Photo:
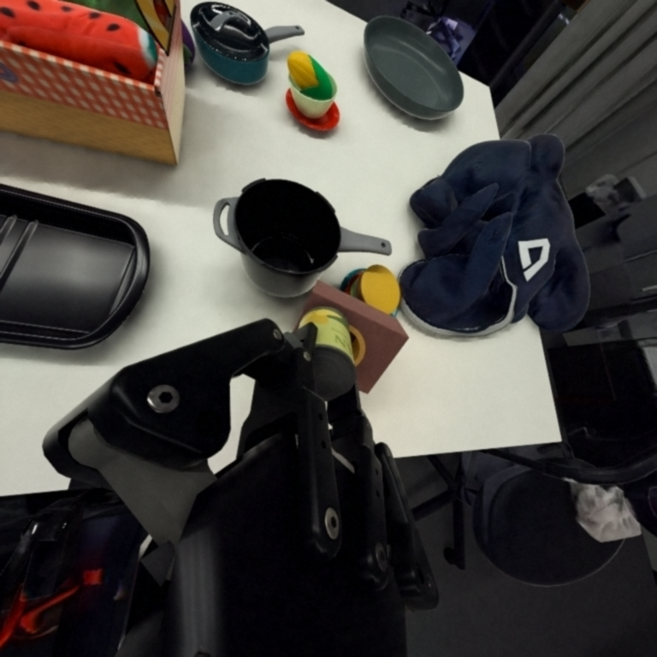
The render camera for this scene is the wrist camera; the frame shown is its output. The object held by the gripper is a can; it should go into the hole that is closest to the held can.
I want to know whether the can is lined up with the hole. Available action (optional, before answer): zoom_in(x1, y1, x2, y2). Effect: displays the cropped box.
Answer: zoom_in(200, 230, 380, 410)
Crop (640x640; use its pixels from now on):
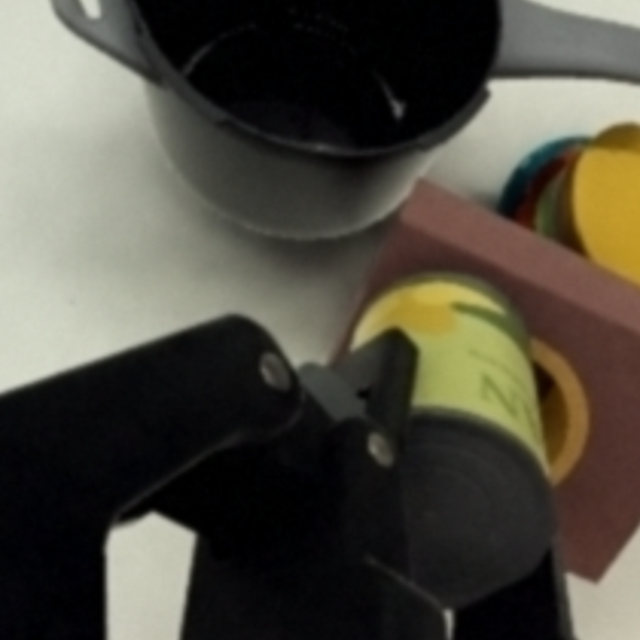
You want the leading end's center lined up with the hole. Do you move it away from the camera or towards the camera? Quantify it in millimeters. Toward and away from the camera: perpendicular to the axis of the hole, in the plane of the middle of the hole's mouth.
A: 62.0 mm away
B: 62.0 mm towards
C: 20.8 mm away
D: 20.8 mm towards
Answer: C
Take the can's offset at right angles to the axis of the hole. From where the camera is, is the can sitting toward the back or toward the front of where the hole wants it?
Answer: front
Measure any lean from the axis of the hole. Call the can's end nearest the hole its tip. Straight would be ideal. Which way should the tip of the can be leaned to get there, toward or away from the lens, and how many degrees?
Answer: Away from the lens, 3°
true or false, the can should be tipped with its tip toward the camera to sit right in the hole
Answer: false
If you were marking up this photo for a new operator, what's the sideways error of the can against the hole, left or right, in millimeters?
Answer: Left, 11.9 mm
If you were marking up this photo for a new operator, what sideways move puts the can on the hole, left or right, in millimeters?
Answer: Right, 11.9 mm
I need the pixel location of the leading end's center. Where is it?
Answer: (441, 355)
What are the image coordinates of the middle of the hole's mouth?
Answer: (482, 423)
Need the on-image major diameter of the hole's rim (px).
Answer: 172 px
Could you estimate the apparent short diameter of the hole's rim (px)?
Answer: 149 px
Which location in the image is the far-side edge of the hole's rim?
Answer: (475, 494)
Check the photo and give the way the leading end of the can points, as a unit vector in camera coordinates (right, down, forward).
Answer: [0.02, -0.46, 0.89]
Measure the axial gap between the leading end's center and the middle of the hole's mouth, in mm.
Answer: 4.9 mm
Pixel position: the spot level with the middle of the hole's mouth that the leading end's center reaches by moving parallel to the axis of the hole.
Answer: (442, 346)
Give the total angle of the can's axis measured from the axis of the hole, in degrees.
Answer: 3°
